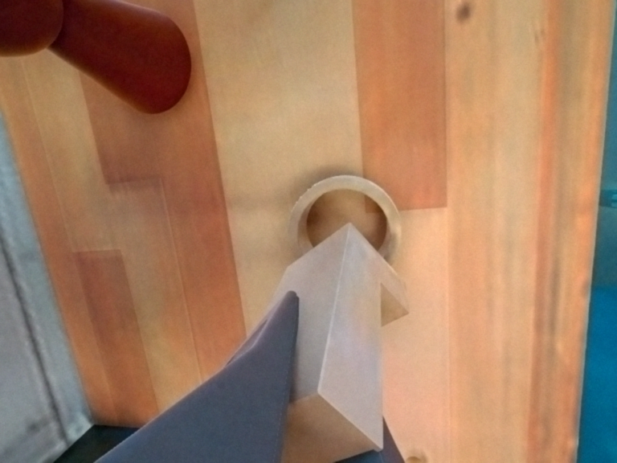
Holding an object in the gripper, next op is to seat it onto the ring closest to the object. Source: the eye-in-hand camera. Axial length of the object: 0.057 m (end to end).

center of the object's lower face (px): (344, 274)
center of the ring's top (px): (342, 235)
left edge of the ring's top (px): (288, 220)
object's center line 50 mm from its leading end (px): (318, 424)
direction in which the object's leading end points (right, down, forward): [0.21, -0.45, 0.87]
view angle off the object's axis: 36°
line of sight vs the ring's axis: 13°
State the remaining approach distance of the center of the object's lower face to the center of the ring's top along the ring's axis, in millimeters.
Hard to tell when looking along the axis: roughly 0 to 7 mm. A look from the side would settle it.
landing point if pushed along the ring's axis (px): (345, 269)
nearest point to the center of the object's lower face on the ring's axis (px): (341, 238)
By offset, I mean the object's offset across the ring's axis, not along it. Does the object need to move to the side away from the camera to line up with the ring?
No
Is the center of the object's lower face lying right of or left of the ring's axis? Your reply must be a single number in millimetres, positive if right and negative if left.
4.0
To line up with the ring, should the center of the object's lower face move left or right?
left
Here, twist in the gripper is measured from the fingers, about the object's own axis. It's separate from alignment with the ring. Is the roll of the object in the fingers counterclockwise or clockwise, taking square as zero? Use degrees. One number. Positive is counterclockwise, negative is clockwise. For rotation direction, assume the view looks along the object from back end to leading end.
-7
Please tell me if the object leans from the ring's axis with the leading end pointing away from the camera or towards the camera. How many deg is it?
towards, 15°
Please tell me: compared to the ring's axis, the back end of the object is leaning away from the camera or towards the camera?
away
